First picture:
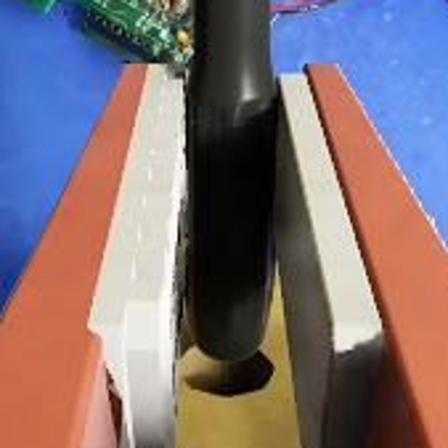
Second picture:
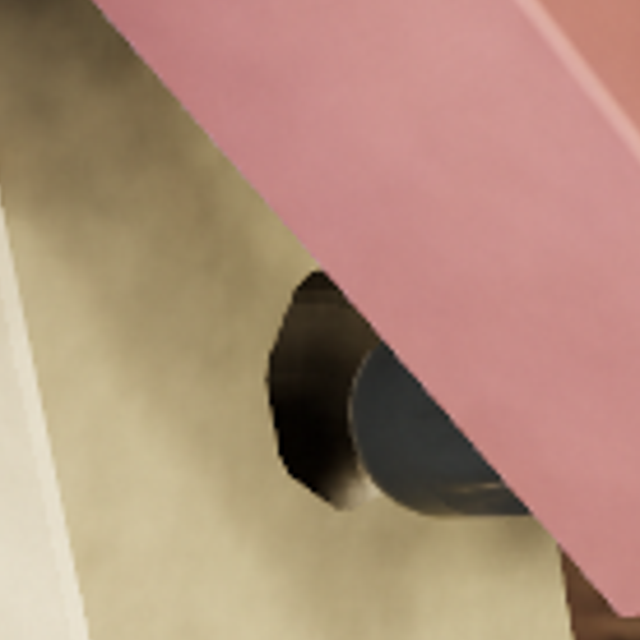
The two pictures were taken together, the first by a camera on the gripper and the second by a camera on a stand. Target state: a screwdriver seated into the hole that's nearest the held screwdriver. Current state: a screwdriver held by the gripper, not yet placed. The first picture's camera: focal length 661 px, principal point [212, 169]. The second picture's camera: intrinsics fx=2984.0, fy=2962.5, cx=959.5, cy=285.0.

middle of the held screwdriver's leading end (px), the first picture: [227, 342]
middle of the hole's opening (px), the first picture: [225, 367]
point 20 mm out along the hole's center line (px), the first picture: [230, 224]
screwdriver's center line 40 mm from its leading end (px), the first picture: [232, 58]
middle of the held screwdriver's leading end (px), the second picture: [405, 426]
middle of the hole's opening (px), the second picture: [355, 381]
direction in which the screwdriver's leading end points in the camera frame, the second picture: [-0.79, 0.18, 0.59]
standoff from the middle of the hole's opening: 2.1 mm
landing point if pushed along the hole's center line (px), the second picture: [372, 424]
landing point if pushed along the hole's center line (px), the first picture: [227, 356]
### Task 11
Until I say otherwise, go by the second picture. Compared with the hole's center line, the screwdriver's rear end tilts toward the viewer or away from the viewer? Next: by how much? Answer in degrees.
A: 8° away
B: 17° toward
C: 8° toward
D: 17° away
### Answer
C
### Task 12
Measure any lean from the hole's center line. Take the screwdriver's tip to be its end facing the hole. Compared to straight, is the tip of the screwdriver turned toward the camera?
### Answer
No
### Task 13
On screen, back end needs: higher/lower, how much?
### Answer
Lower, 11°
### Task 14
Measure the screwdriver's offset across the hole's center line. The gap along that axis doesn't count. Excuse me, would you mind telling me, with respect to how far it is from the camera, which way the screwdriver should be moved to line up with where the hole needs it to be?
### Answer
Nearer the camera
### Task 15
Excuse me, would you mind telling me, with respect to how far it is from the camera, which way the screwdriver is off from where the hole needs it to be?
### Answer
Too far from the camera
